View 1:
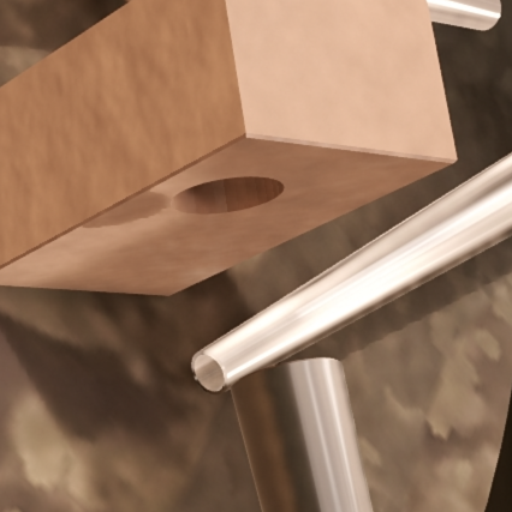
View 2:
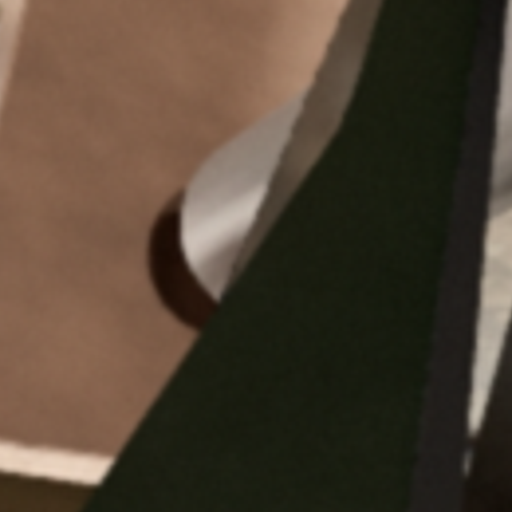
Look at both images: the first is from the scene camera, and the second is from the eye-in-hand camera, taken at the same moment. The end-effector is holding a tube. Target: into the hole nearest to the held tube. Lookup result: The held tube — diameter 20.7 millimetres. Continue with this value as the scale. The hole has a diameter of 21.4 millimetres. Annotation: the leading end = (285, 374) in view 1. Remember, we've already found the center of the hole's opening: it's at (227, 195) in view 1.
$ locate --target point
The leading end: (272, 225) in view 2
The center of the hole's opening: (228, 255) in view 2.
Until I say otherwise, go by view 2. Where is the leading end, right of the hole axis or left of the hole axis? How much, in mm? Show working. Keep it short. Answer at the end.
Leading end at (272, 225), hole at (228, 255)
Gap along the axis ≈ 35.4 mm
Pushed straight in, it lands at (193, 277)
Its miss has a component of 33.9 px left
Scale that way ≈ 7.46 px/mm
Offset = 33.9 / 7.46 = 4.5 mm
Final answer: 4.5 mm left
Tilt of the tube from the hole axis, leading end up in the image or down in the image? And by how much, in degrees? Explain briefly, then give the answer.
Leading end at (272, 225)
10 mm back along its center line: (295, 211)
If it were straight, that would be at (300, 206)
The difference has a component of 4.9 px down in the image
At about 9.36 px/mm, that's 4.9 / 9.36 = 0.5 mm
Its back end leans asin(0.5 / 10) = 3° that way, so its leading end points up in the image
Final answer: 3 deg up
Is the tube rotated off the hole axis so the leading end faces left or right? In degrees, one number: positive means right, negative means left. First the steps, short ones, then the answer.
Leading end at (272, 225)
10 mm back along its center line: (295, 211)
If it were straight, that would be at (300, 206)
The difference has a component of 4.7 px left
At about 9.08 px/mm, that's 4.7 / 9.08 = 0.5 mm
Its back end leans asin(0.5 / 10) = 3° that way, so its leading end points right
Final answer: +3
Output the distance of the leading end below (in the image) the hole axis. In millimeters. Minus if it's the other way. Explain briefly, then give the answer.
Leading end at (272, 225), hole at (228, 255)
Gap along the axis ≈ 35.4 mm
Pushed straight in, it lands at (193, 277)
Its miss has a component of 25.4 px down in the image
Scale that way ≈ 7.64 px/mm
Offset = 25.4 / 7.64 = 3.3 mm
Final answer: +3.3
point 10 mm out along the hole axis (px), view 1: (235, 246)
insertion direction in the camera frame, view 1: [-0.13, -0.94, 0.31]
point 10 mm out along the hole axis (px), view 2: (249, 241)
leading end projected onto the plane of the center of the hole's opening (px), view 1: (257, 191)
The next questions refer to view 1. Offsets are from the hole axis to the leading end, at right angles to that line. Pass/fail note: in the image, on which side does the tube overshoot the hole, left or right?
Right
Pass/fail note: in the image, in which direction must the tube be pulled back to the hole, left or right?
Left
